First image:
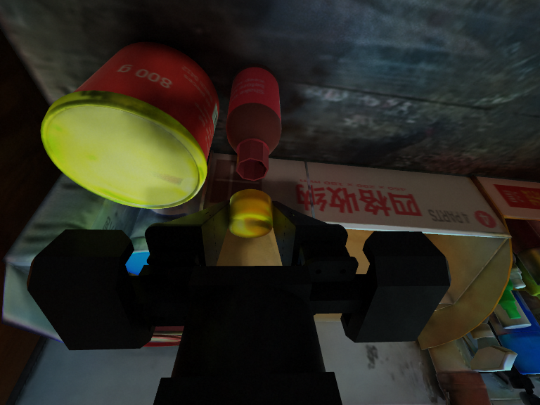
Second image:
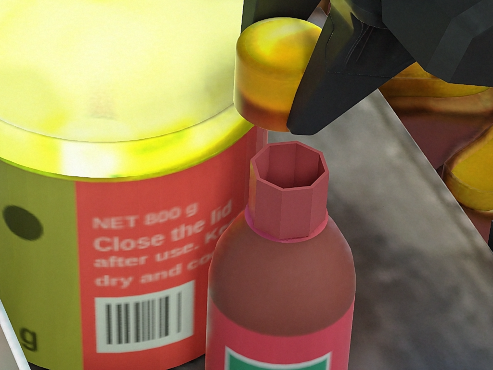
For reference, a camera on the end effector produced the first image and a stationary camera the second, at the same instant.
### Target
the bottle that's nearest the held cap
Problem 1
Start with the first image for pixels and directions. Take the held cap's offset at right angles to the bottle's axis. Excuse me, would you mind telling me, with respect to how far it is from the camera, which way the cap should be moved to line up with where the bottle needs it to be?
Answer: Nearer the camera
